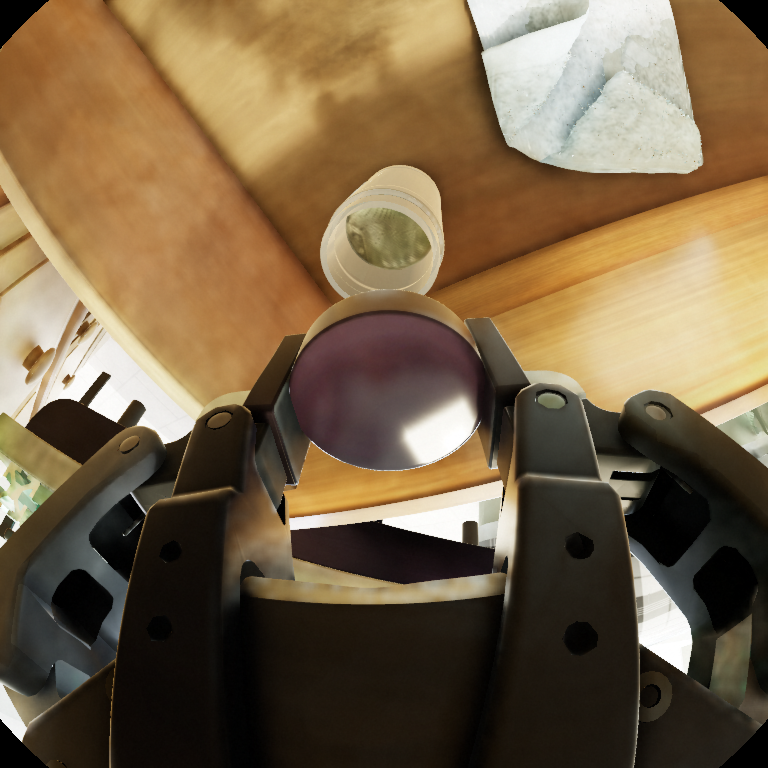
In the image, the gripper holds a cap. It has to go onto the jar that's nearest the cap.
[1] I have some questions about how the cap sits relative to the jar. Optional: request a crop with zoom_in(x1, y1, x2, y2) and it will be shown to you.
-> zoom_in(260, 160, 590, 490)
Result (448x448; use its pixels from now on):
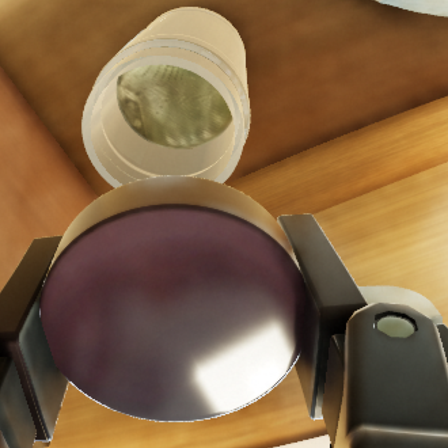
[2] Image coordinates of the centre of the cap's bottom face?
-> x=174, y=291
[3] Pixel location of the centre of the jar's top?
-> x=161, y=135
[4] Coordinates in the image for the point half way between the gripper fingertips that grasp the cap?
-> x=176, y=264
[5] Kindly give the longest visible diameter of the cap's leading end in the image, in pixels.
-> 244
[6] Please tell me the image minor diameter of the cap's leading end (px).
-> 205
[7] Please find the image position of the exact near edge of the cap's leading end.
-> x=204, y=177
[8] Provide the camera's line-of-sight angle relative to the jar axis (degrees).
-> 23.3
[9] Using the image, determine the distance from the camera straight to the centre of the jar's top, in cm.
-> 11.3 cm
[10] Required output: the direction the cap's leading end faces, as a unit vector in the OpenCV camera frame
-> [0.02, -0.58, 0.81]
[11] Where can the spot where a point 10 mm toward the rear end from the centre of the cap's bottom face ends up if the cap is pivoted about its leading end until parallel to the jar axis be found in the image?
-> x=168, y=331
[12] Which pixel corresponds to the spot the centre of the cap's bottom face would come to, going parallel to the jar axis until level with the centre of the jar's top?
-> x=191, y=185
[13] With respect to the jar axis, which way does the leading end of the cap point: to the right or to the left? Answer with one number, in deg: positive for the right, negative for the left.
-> -4.2
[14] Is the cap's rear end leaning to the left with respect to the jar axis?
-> No
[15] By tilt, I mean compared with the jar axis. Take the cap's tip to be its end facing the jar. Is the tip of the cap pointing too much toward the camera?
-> No
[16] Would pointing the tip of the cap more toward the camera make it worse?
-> No
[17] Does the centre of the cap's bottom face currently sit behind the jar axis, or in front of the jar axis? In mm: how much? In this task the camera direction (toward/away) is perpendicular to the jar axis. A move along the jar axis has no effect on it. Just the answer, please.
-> 11.5 mm behind
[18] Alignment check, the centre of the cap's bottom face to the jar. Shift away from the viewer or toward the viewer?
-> Toward
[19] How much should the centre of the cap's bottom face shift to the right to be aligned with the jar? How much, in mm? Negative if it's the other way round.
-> -9.9
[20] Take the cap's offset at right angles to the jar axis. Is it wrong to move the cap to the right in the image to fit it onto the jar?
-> Yes
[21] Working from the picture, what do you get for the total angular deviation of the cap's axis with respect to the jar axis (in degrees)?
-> 8.8
